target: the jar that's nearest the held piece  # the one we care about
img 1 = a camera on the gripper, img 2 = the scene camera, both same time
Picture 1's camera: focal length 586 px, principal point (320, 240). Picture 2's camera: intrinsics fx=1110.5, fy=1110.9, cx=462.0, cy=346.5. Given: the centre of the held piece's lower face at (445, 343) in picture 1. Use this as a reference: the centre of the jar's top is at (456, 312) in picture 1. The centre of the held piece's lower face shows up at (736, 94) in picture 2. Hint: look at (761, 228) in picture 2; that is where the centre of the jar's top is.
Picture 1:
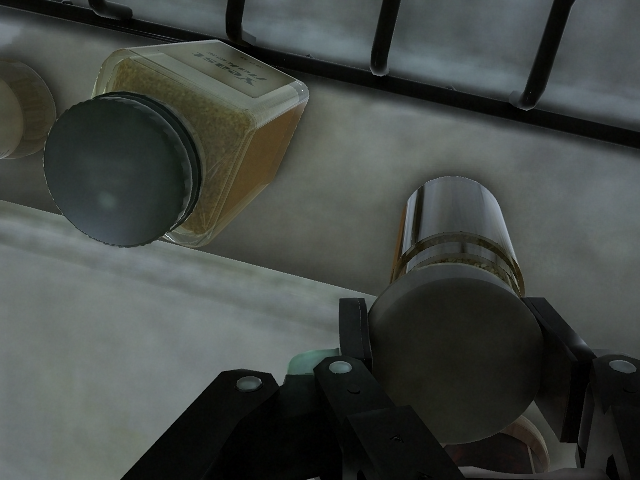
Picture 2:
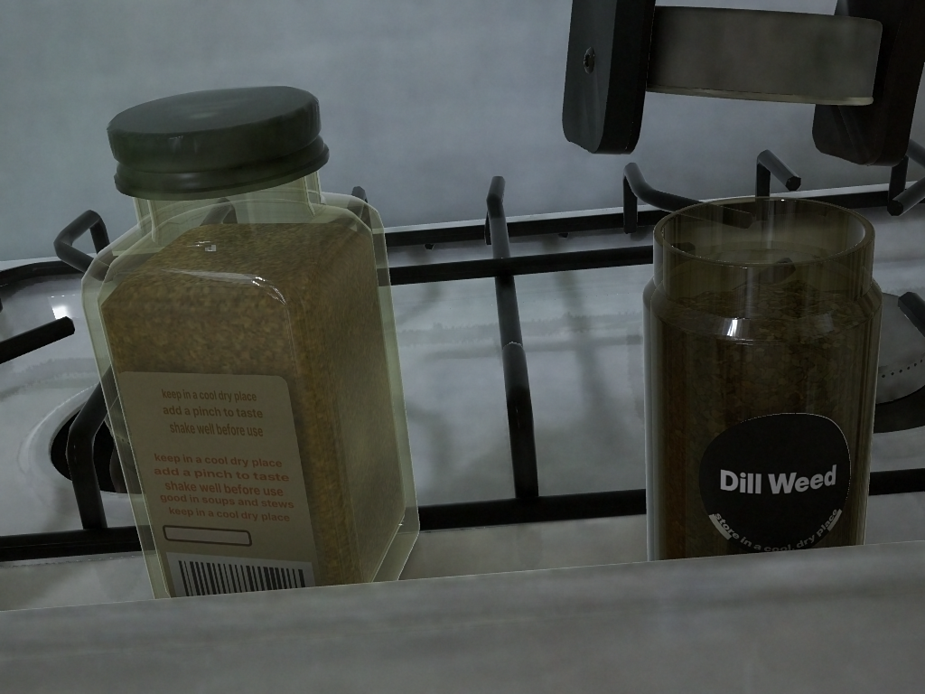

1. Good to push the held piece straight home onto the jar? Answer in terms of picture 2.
Not yet. Tilt the held piece's tail end 6.0° left and 10.7° towards the camera, pivoting on its leading end. Move the held piece 5 mm right and 1 mm towards the camera. Then push it straight on.

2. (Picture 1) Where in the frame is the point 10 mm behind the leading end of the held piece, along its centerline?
(452, 359)

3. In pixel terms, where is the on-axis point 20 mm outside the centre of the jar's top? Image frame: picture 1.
(458, 345)

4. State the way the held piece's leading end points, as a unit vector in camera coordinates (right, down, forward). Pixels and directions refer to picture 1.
[0.01, -0.23, 0.97]

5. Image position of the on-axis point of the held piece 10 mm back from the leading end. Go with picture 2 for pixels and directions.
(744, 35)

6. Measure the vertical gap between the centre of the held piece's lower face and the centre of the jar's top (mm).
24

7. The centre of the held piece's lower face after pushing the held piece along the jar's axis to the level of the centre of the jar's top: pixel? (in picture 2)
(734, 226)

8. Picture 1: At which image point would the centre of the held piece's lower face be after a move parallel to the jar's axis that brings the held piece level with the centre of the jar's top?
(444, 302)
